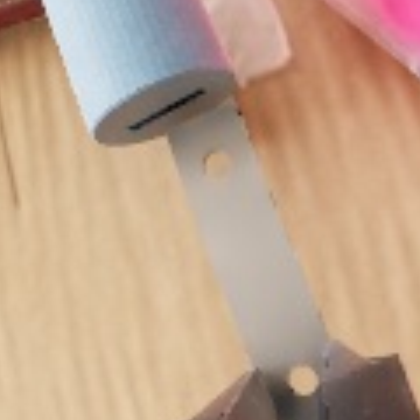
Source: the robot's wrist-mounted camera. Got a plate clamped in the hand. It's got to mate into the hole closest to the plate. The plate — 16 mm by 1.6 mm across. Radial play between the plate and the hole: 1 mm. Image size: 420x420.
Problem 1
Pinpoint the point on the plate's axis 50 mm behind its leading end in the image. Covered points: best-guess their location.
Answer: (289, 347)
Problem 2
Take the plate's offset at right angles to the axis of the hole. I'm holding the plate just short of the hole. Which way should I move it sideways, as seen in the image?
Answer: Left.
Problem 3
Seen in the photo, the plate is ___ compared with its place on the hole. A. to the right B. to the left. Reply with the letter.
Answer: A
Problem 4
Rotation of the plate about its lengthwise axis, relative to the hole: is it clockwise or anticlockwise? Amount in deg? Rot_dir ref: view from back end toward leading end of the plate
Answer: Clockwise, 3 degrees
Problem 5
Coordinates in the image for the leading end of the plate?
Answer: (199, 116)
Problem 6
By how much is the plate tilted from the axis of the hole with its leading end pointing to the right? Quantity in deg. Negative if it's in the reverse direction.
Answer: 4
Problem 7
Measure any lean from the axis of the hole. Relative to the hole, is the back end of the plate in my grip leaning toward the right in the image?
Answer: No
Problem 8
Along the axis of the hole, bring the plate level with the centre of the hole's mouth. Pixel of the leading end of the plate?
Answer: (193, 102)
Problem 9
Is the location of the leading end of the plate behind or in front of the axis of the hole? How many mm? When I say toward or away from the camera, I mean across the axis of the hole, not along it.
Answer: Hard to tell from this view: probably between 2 mm in front and 8 mm behind. I'd look again from closer, or from another side.
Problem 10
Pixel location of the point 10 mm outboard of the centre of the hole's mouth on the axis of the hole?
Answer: (185, 153)
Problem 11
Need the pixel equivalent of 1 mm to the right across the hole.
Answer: 4.8
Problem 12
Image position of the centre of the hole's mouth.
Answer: (166, 110)
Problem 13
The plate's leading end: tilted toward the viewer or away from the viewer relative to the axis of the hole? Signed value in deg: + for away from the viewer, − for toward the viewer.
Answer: 2
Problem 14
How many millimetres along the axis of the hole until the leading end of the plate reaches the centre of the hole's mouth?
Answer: 3 mm
